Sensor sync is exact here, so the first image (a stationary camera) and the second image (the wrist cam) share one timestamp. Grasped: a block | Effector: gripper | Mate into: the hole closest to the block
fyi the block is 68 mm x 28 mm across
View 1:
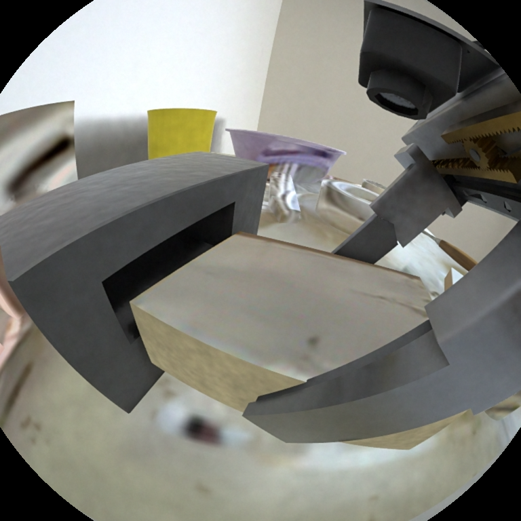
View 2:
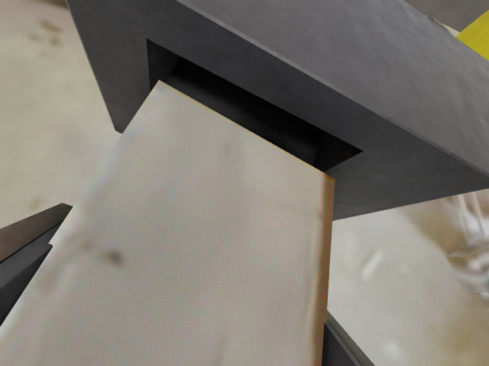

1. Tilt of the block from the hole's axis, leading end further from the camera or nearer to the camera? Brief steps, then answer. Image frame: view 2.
If it were straight, the block would be seen about 61° from end-on
It's seen about 55° from end-on
Its tail end leans 61 - 55 = 6° nearer to the camera, so its leading end points further from the camera
Final answer: Further
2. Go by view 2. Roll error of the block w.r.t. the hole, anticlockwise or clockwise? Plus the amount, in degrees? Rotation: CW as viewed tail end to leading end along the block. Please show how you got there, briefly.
Across its leading end, its midline runs from (152, 109) to (309, 190)
Matched to the hole, that would run from (152, 116) to (315, 187)
So it's rolled about 6° clockwise
Final answer: Clockwise, 6 degrees
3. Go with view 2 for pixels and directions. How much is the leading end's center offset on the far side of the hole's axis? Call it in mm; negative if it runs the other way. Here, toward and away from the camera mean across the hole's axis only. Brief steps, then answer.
View 2: leading end at (240, 154), hole at (248, 126)
View 1: leading end at (200, 286), hole at (187, 261)
Let g be the gap along the axis, d the offset away from view 2's camera, and s the offset to the right in view 2
s ≈ 0.7 mm
In view 2 it looks 11.0 mm out along the axis: 0.81 g + 0.58 d = 11.0
In view 1 it looks 6.8 mm across the axis (down is positive): 0.6 d - 0.8 s = 6.8
Solving: g = 4.8 mm, d = 12.3 mm
Final answer: 12.3
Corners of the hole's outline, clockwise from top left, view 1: (101, 282), (235, 201), (229, 252), (130, 344)
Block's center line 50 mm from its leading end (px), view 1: (321, 325)
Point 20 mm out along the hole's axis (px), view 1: (231, 282)
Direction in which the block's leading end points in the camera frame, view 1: [-0.92, -0.25, 0.30]
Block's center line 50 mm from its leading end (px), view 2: (194, 296)
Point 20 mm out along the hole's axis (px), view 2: (229, 177)
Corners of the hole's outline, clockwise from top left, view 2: (146, 38), (363, 151), (310, 179), (151, 105)
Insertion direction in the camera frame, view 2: [0.30, -0.87, 0.38]
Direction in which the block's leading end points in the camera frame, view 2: [0.24, -0.84, 0.49]
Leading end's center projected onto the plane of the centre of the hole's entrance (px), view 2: (243, 144)
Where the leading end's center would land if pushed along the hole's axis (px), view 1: (192, 281)
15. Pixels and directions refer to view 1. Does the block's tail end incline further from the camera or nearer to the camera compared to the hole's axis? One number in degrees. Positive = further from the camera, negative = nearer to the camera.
-4
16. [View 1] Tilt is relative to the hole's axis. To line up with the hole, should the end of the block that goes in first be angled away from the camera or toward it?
toward
